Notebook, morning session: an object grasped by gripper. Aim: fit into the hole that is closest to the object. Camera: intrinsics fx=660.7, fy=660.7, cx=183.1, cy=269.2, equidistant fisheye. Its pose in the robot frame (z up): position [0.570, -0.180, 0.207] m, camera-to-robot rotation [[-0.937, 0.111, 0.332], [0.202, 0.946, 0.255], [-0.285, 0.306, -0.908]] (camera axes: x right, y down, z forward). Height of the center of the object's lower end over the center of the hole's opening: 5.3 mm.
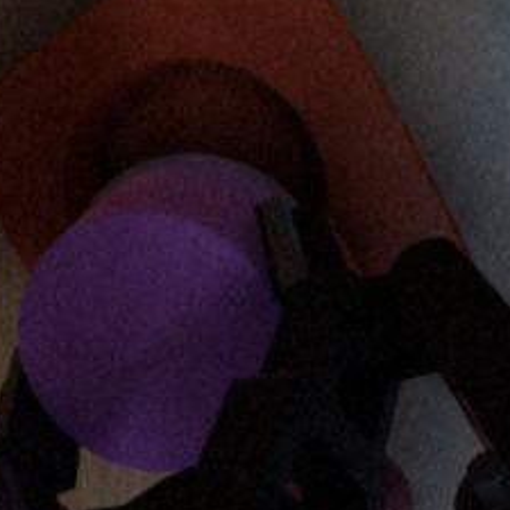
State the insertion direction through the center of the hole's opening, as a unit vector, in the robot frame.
[0.00, 0.00, -1.00]
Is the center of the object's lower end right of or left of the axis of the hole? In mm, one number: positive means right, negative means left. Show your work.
Leading end at (194, 286), hole at (188, 197)
Gap along the axis ≈ 5.3 mm
Pushed straight in, it lands at (199, 280)
Its miss has a component of 11.4 px right
Scale that way ≈ 3.37 px/mm
Offset = 11.4 / 3.37 = 3.4 mm
Answer: 3.4
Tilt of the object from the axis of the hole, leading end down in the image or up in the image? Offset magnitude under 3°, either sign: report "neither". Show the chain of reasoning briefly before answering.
Leading end at (194, 286)
50 mm back along its center line: (147, 347)
If it were straight, that would be at (132, 361)
The difference has a component of 15.9 px up in the image
At about 4.15 px/mm, that's 15.9 / 4.15 = 3.8 mm
Its tail end leans asin(3.8 / 50) = 4° that way, so its leading end points down in the image
Answer: down
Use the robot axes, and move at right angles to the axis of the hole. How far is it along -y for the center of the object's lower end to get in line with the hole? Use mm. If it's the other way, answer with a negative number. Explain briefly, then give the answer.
Move right ≈ -3.4 mm, along [-0.98, 0.21, 0.00]
Move down in the image ≈ -24.6 mm, along [0.21, 0.98, 0.00]
y: -3.4 × 0.21 + -24.6 × 0.98 = -24.8 mm
Answer: 24.8
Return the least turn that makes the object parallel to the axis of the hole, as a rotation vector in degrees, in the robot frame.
[-3, 5, 0]
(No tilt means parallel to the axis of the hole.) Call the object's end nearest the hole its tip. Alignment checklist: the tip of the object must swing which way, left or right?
right
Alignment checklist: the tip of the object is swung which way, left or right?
left
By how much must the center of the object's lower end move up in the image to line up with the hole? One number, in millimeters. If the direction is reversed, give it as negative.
24.6
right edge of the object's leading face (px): (328, 296)
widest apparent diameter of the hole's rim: 274 px
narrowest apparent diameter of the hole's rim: 256 px
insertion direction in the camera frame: [0.29, -0.31, 0.91]
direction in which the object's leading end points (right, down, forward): [0.21, -0.24, 0.95]
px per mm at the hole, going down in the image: 3.5
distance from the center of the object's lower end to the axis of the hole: 24.8 mm
